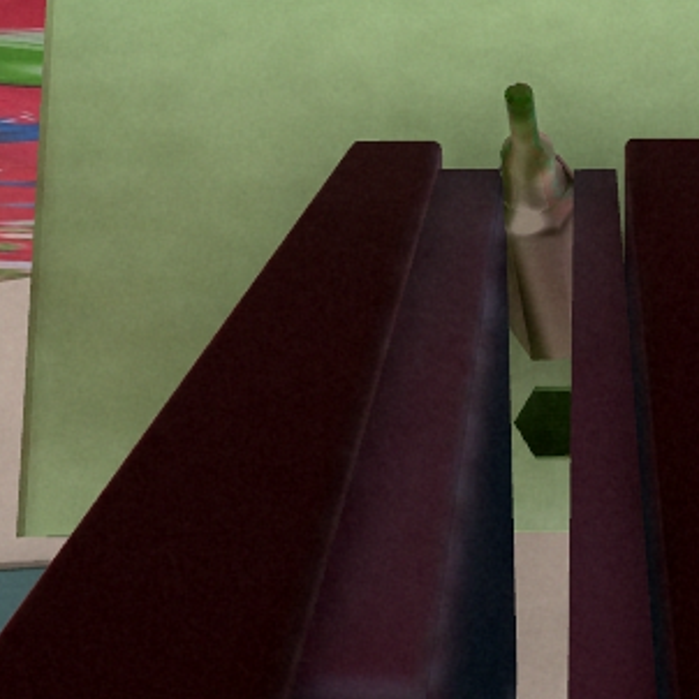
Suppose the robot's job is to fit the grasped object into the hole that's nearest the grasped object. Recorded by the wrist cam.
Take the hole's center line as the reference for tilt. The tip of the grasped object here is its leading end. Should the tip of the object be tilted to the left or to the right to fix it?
The tip should be tilted to the left.
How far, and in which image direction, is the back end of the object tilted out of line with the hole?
6° to the left
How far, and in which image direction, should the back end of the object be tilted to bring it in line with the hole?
6° to the right
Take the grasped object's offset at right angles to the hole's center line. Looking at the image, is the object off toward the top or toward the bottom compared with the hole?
It's off toward the top of the image.
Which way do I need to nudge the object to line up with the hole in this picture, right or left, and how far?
Right, 1 mm
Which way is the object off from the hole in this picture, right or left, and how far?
Left, 1 mm
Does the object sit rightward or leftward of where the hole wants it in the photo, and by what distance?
Leftward, 1 mm
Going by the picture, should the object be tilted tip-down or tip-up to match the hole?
tip-up
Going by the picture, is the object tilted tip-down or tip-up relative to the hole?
tip-down
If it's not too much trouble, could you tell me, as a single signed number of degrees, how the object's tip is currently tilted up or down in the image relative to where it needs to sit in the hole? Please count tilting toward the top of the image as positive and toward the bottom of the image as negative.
-20°
